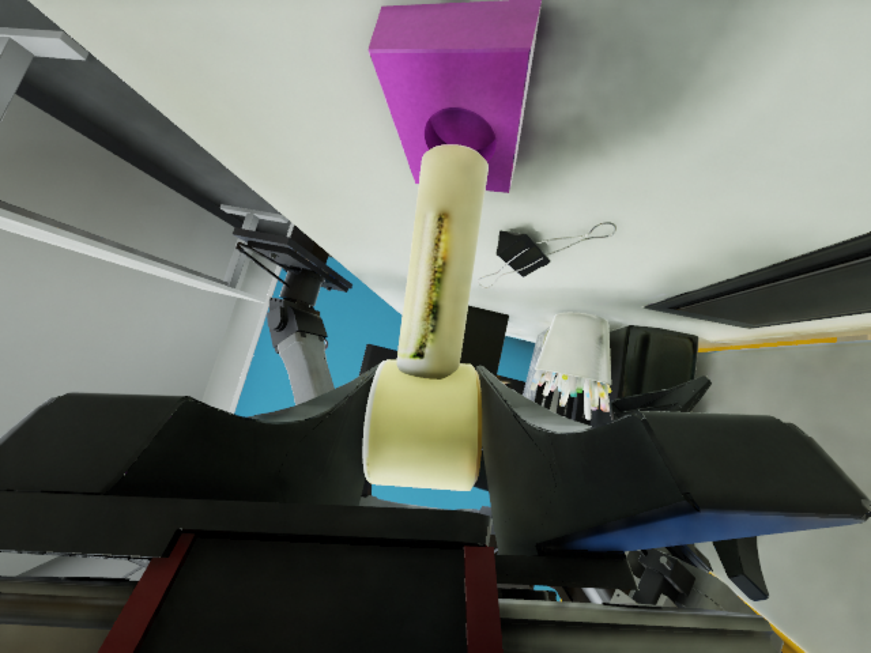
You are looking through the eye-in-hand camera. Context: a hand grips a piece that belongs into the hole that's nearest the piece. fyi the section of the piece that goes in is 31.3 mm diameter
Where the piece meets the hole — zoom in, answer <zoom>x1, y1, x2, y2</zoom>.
<zoom>240, 0, 650, 410</zoom>
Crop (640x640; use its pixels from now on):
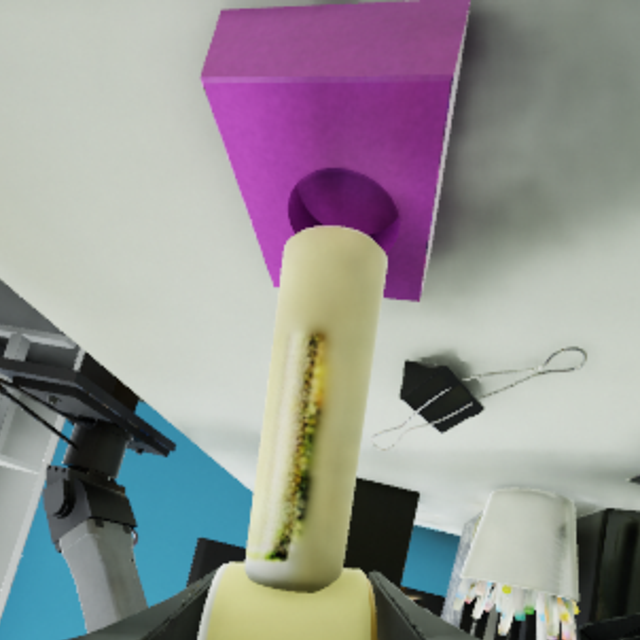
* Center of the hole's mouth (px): [342, 222]
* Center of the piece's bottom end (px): [334, 250]
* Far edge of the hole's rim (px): [332, 262]
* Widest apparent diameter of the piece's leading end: 97 px
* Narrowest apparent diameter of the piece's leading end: 52 px
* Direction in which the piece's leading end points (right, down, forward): [0.09, -0.99, -0.10]
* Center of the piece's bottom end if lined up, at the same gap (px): [334, 257]
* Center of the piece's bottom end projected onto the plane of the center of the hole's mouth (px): [342, 215]

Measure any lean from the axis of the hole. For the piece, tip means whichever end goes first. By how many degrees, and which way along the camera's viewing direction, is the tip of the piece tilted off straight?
12.5° toward the camera

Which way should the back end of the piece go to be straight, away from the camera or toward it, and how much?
Toward the camera, 12.5 degrees.

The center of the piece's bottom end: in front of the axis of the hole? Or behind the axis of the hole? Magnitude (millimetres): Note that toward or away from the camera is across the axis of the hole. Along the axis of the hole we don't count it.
In front, 3 mm

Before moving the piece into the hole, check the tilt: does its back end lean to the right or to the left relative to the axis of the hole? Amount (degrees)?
Right, 9.4°

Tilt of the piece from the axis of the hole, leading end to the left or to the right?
Left
